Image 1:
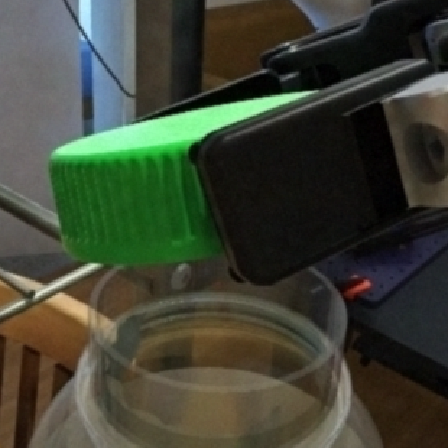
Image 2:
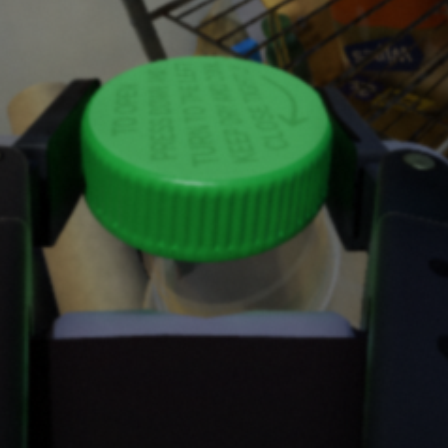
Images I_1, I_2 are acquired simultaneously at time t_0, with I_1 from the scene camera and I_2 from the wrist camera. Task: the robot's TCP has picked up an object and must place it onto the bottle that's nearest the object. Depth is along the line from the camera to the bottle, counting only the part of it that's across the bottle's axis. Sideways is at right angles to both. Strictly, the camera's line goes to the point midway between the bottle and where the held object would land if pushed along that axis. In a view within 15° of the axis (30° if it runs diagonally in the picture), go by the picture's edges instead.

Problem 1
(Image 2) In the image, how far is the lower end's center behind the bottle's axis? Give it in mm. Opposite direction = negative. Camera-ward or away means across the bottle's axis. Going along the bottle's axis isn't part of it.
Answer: -0.6
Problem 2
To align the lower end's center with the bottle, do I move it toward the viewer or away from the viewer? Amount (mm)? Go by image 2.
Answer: 0.6 mm away
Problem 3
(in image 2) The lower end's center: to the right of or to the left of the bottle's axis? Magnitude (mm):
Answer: 0.0 mm
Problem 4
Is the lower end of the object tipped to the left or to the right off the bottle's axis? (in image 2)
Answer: Left
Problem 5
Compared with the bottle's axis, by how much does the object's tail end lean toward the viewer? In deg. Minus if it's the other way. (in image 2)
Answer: -3.4
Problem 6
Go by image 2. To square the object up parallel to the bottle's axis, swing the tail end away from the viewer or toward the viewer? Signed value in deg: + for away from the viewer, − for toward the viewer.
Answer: -3.4
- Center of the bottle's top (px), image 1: [219, 302]
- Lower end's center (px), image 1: [227, 208]
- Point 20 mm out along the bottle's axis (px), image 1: [224, 211]
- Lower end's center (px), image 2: [208, 161]
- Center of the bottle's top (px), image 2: [228, 211]
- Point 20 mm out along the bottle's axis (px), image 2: [208, 161]
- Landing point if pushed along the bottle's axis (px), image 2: [229, 213]
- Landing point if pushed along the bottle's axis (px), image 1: [221, 301]
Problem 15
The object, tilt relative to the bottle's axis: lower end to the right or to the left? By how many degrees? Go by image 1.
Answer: 14.4° right
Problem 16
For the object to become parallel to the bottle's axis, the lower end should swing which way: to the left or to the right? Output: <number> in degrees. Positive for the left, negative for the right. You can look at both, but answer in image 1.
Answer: 14.4
